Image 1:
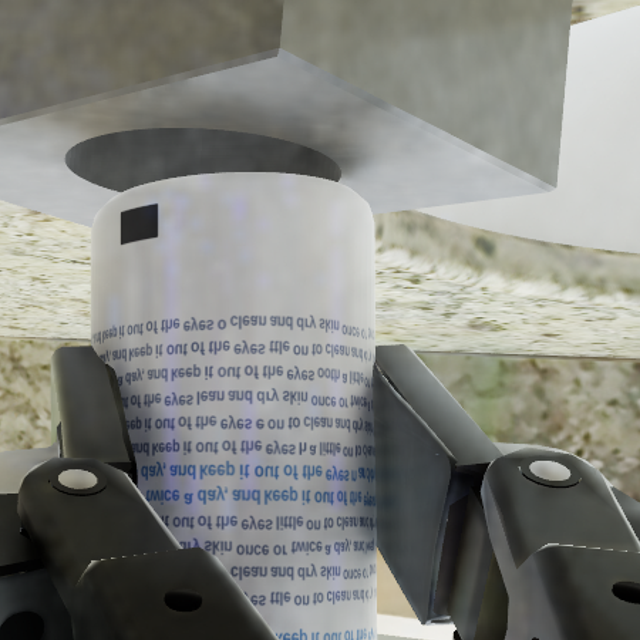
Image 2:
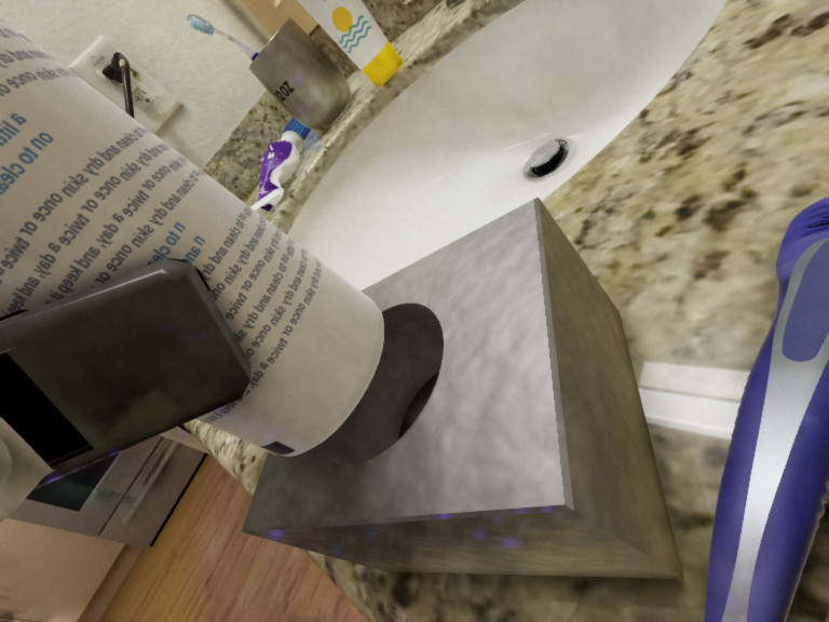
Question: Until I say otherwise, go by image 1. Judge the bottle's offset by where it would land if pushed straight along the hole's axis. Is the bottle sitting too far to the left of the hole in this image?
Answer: No

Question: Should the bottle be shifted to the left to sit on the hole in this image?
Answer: Yes

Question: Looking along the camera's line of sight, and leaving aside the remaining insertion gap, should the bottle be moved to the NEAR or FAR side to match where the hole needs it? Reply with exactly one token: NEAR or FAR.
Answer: FAR

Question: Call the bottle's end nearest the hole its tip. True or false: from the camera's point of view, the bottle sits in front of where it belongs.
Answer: True

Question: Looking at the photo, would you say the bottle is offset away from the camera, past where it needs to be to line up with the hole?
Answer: No

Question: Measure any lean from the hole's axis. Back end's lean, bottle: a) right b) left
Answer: a

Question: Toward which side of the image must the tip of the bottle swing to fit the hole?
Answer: Right
